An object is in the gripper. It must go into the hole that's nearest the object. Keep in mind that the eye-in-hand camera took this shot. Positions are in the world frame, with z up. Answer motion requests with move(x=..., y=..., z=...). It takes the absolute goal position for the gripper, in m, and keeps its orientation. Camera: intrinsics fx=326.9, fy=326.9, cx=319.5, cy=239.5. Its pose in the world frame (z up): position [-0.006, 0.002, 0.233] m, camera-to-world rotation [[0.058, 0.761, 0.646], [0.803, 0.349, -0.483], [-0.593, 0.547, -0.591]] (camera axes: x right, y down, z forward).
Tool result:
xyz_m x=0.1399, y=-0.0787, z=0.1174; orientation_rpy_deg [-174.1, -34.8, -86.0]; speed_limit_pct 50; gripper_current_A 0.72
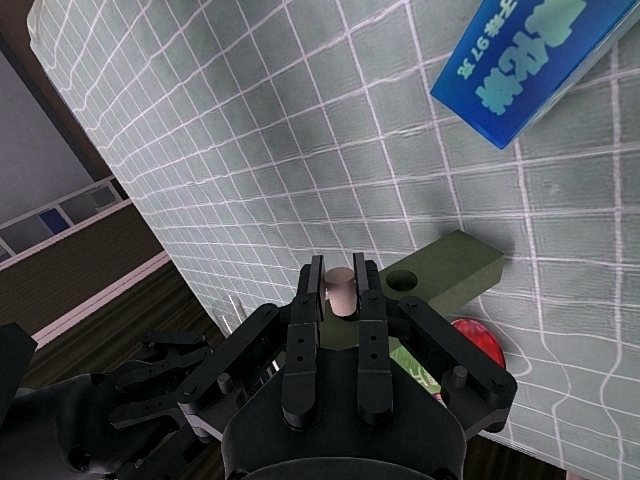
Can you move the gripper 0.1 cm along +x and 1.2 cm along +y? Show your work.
Now at x=0.1399, y=-0.0787, z=0.1174
Move by x=0.0010, y=0.0120, z=0.0000
x: 0.1399 + 0.0010 = 0.1409
y: -0.0787 + 0.0120 = -0.0667
z: 0.1174 + 0.0000 = 0.1174
Answer: move(x=0.1409, y=-0.0667, z=0.1174)
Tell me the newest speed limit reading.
50%
